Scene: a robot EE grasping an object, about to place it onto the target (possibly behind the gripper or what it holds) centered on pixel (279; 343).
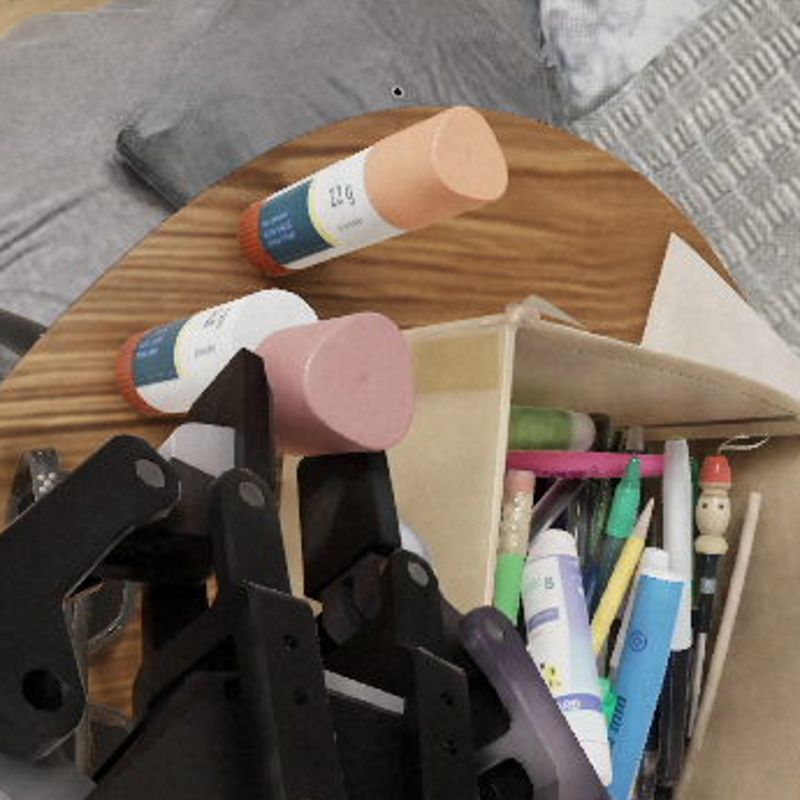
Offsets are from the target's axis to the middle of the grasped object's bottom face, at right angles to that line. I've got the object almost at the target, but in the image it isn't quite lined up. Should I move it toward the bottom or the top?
top
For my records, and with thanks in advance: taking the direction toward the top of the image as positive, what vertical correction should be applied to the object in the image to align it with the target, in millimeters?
+11.5 mm
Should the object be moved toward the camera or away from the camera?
away from the camera
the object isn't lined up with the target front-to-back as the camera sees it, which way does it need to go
back, away from the camera
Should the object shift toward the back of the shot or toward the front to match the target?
Toward the back
